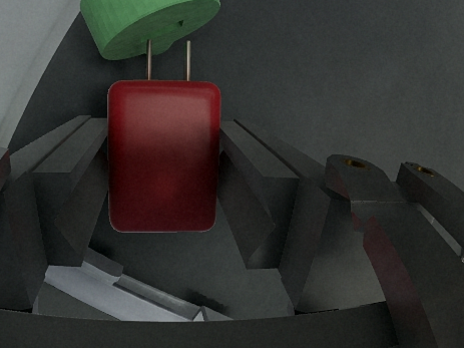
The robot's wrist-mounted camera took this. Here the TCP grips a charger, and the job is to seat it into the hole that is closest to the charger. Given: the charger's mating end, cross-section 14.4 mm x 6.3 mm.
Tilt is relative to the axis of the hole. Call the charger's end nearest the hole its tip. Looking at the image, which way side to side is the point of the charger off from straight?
Right
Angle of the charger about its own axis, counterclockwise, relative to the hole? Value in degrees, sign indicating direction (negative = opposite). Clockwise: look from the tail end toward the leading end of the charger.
-1.4
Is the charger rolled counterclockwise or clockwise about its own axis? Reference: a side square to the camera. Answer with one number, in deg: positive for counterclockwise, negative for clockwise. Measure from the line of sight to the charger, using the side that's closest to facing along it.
-4.6
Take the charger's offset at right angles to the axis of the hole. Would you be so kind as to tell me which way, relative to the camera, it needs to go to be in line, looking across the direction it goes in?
Away from the camera
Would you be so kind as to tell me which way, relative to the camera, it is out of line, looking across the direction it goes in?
Toward the camera
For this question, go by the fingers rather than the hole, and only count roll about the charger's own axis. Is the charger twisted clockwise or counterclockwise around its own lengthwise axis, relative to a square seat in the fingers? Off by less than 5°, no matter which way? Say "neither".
neither
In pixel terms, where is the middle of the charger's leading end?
[168, 41]
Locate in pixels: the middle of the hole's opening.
[161, 31]
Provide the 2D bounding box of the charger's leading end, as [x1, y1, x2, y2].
[146, 38, 190, 44]
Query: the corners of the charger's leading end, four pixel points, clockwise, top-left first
[146, 38], [190, 39], [188, 44], [146, 43]
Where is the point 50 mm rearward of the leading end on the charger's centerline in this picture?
[166, 187]
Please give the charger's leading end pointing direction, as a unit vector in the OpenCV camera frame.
[0.01, -0.97, -0.26]
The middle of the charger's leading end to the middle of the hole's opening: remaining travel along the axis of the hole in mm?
4.8 mm
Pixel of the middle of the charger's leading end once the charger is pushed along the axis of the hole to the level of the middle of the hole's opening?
[162, 29]
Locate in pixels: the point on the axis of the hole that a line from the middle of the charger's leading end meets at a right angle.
[167, 43]
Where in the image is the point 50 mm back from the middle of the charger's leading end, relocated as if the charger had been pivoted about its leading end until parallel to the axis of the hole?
[227, 176]
